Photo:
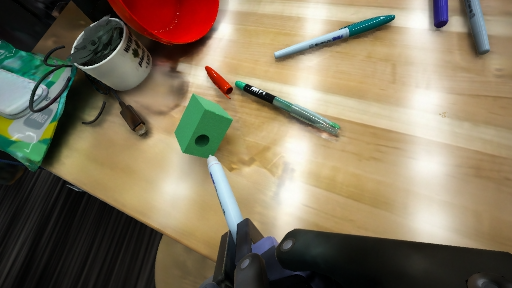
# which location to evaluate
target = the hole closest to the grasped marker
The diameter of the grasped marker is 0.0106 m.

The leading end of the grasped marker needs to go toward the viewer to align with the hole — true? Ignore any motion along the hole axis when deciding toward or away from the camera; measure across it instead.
yes

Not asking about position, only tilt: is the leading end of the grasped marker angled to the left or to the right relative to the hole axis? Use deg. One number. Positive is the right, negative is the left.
6

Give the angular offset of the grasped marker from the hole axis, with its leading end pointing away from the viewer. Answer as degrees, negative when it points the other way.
-2

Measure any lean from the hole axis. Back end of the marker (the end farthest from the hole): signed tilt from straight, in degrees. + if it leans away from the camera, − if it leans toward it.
2°

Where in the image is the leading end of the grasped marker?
[209, 155]

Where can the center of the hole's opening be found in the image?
[202, 140]

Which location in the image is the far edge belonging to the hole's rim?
[205, 146]

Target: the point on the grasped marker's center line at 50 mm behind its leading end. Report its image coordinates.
[227, 200]

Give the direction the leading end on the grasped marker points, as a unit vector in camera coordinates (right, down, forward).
[-0.39, -0.57, 0.72]

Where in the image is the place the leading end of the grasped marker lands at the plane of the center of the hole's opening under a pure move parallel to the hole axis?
[202, 142]
